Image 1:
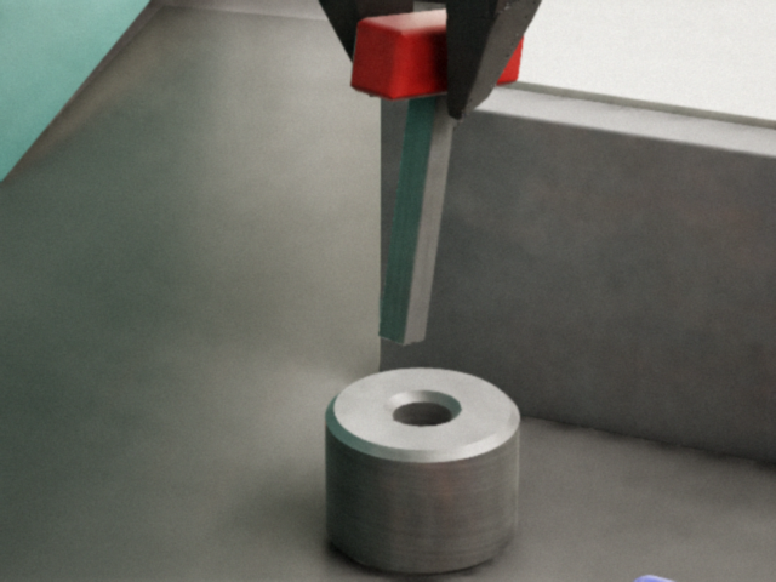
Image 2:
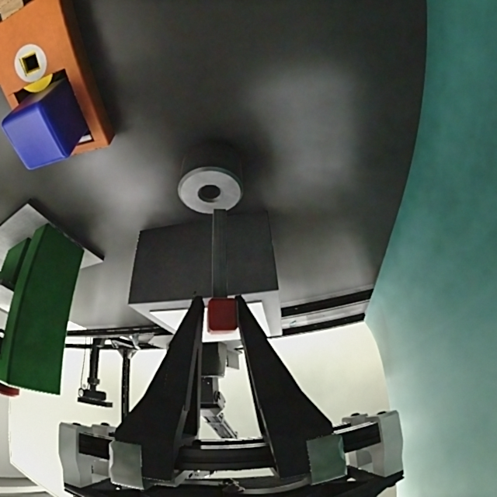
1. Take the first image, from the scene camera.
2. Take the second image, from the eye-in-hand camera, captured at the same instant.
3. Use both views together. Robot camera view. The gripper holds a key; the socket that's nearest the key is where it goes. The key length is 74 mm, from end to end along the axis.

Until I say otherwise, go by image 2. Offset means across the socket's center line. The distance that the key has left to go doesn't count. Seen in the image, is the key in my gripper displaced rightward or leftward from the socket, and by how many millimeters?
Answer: Rightward, 6.0 mm
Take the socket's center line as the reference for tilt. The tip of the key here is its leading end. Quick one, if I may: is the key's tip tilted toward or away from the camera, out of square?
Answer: Toward
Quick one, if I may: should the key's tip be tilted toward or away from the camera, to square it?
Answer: Away
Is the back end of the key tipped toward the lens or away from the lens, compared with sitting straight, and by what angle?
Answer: Away from the lens, 11.4°
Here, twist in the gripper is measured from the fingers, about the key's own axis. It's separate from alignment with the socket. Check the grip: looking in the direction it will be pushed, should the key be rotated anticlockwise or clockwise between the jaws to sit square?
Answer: It should be rotated anticlockwise between the jaws.
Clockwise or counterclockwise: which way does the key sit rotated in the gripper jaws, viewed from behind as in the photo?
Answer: Clockwise
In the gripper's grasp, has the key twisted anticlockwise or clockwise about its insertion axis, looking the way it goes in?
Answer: Clockwise
